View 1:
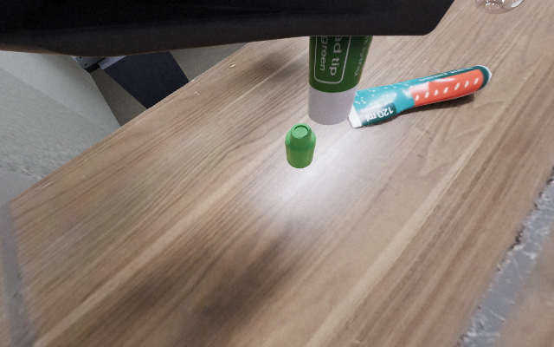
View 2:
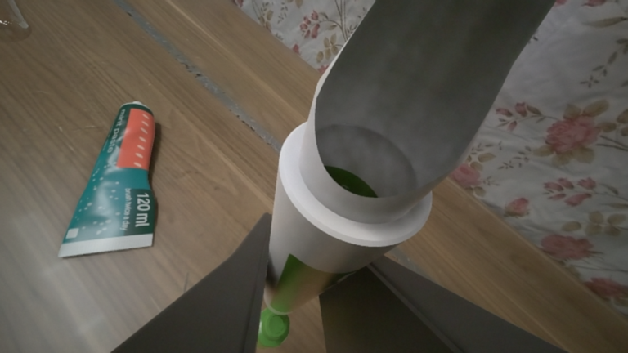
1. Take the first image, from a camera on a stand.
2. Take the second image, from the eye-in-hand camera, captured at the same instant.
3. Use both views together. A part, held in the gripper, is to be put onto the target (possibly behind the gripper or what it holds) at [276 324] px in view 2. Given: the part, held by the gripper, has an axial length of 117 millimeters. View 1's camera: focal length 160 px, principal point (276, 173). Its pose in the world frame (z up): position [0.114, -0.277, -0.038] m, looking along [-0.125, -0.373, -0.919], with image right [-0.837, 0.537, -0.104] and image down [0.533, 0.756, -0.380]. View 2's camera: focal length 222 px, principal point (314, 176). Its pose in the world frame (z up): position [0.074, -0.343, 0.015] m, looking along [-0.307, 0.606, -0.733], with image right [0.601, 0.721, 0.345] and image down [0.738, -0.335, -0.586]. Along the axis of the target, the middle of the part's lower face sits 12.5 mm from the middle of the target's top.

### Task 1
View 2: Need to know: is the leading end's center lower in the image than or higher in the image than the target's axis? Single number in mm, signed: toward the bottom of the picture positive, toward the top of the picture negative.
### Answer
-10.9

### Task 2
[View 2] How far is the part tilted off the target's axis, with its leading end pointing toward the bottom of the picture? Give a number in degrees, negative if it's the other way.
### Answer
-3

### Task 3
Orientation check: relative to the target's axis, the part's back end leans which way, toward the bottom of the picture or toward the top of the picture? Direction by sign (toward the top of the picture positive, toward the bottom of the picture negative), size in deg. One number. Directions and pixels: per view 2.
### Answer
-3

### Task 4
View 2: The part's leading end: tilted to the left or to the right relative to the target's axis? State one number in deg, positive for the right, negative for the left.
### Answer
9

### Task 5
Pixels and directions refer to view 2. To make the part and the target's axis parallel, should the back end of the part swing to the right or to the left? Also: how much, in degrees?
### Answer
9° right

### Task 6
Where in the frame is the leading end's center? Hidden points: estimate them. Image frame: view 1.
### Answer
(328, 111)

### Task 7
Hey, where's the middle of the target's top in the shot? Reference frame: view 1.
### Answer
(300, 130)

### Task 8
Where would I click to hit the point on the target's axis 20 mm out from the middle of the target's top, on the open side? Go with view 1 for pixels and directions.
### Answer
(302, 98)

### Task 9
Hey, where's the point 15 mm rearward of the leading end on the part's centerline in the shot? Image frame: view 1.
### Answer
(333, 74)

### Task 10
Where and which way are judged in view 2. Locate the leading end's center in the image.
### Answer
(283, 292)

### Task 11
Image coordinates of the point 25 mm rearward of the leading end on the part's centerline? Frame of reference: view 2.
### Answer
(289, 281)

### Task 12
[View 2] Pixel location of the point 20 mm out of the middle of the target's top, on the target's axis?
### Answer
(287, 319)

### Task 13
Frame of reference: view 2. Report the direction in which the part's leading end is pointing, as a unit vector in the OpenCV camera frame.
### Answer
[-0.20, 0.57, 0.80]

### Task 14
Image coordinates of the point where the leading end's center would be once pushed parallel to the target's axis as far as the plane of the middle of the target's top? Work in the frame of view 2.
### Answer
(277, 297)

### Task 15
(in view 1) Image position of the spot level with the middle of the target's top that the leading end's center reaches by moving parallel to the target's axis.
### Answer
(323, 130)

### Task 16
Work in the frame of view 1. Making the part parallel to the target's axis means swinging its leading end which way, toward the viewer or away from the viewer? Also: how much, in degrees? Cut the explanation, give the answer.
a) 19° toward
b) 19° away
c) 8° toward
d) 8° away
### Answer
d

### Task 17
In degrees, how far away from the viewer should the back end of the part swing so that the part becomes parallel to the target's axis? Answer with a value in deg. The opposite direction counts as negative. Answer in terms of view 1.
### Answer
-8
